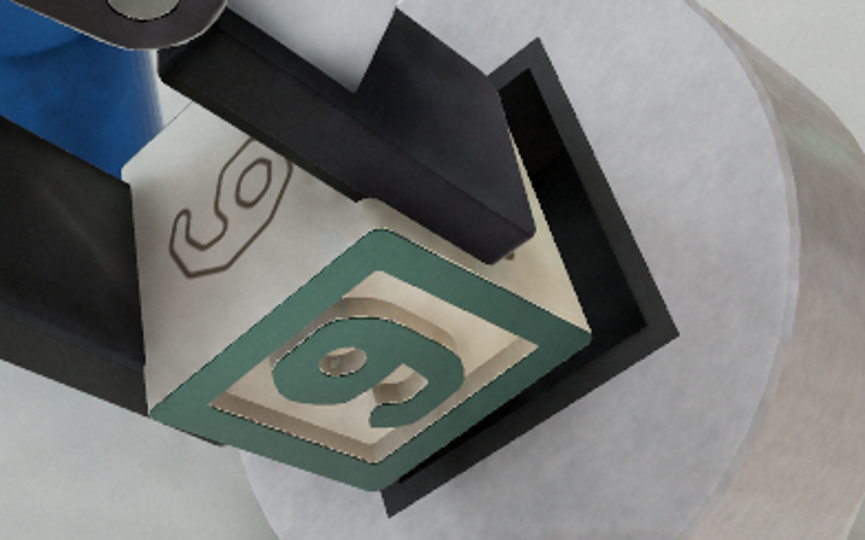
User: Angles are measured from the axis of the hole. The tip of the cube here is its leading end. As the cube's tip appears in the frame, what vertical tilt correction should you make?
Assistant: Tip tilted up
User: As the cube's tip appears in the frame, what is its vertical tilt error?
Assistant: Tip tilted down
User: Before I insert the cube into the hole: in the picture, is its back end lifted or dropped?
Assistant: Lifted
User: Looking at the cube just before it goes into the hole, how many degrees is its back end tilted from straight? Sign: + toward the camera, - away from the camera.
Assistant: -5.9°
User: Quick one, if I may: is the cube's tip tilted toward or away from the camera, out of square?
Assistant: Toward
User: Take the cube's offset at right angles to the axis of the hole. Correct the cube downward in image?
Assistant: No
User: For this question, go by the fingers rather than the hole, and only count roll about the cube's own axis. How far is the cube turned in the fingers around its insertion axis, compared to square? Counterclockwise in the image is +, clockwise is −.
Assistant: 2.3°
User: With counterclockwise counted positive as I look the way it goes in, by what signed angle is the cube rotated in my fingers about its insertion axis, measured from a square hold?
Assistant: 2.3°
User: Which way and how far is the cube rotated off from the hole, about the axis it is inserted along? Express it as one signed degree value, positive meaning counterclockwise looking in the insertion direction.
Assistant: +2.3°
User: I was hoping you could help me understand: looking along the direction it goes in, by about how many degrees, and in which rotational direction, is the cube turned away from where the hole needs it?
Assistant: 2.3° counterclockwise
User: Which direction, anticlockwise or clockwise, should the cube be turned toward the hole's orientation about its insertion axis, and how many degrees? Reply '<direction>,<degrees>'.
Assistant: clockwise,2.3
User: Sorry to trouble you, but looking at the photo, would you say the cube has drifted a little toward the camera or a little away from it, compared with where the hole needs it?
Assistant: toward
